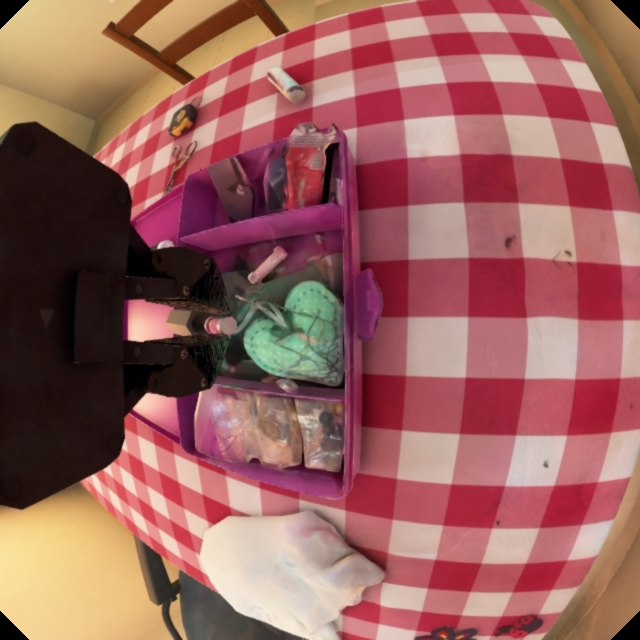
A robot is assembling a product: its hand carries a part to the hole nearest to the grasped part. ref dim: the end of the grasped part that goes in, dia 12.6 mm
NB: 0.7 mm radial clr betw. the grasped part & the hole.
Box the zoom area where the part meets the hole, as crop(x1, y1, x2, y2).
crop(180, 280, 280, 380)
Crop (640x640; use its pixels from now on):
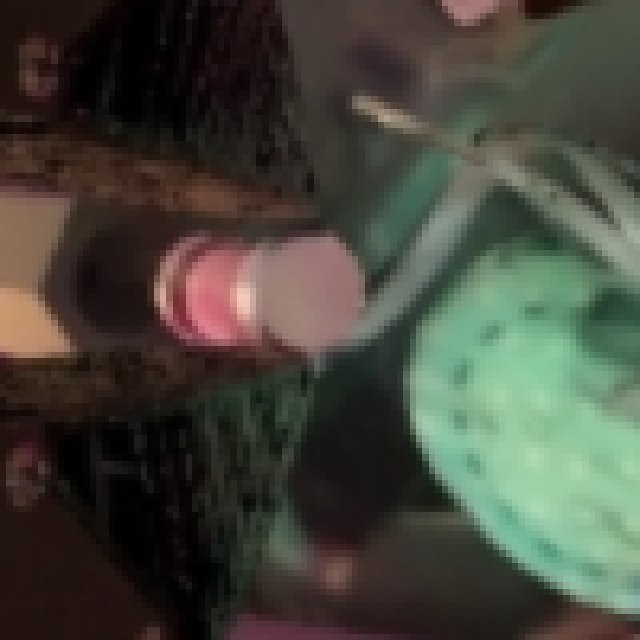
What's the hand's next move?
Swing the part's rear end 16 deg further from the camera, pivoting on its leading end. Shift the part 2 mm nearer to the camera. Then guide it straight in.
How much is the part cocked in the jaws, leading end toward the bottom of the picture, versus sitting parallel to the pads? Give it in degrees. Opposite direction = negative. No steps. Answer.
-3
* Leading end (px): (205, 288)
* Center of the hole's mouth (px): (122, 280)
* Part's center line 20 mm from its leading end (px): (254, 299)
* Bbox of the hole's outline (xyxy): [73, 223, 171, 337]
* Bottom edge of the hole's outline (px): (115, 338)
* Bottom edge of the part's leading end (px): (198, 342)
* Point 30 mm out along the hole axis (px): (251, 298)
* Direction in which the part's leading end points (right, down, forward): [-0.59, -0.04, 0.81]
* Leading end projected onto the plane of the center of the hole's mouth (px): (135, 279)
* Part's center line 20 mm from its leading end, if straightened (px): (299, 301)
